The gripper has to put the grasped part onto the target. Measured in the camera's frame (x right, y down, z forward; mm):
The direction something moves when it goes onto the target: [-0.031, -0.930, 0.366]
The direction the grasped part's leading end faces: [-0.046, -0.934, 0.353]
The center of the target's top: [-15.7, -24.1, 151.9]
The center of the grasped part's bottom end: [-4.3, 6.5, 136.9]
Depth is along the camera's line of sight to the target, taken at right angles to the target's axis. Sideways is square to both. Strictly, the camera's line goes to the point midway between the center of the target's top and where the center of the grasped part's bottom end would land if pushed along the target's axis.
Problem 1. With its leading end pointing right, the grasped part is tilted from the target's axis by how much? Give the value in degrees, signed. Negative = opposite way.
-1

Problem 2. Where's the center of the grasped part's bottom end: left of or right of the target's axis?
Right

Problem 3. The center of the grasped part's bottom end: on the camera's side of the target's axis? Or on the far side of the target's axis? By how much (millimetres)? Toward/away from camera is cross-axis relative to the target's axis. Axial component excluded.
Camera's side, 3 mm

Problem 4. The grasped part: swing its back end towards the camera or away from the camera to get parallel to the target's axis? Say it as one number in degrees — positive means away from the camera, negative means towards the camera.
-1
